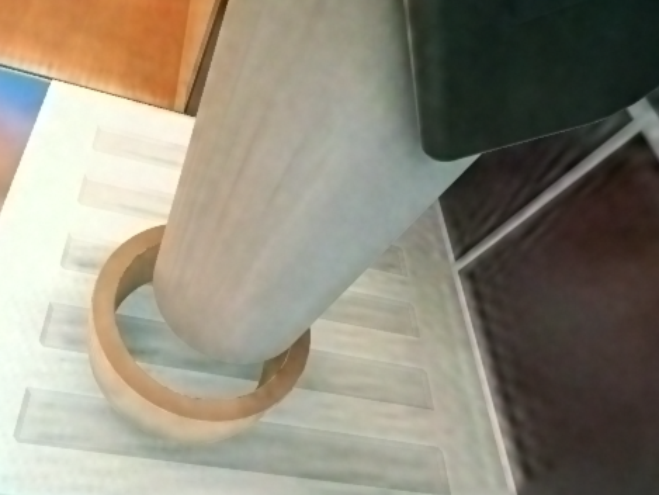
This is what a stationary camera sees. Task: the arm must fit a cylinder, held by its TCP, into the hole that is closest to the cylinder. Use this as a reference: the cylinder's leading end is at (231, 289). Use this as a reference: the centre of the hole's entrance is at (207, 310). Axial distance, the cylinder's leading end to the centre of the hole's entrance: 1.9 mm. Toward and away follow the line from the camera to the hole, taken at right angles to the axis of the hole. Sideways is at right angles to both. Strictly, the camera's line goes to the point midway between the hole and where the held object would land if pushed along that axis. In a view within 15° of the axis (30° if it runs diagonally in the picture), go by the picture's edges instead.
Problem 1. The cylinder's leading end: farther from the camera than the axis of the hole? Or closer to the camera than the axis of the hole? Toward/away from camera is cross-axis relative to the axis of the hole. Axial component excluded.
Farther
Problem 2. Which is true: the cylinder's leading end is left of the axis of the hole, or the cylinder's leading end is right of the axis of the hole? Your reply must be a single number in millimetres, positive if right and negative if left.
2
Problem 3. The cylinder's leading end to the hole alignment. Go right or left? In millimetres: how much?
Left, 2 mm
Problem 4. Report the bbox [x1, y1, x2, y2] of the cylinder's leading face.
[152, 226, 306, 364]
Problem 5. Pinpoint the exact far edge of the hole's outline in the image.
(242, 250)
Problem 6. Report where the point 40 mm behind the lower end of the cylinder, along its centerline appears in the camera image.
(340, 102)
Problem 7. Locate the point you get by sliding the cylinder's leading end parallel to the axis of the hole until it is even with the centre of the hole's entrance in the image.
(228, 295)
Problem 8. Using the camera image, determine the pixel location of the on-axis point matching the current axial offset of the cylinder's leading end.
(209, 305)
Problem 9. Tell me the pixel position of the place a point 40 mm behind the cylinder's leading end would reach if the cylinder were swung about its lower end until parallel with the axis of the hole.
(343, 101)
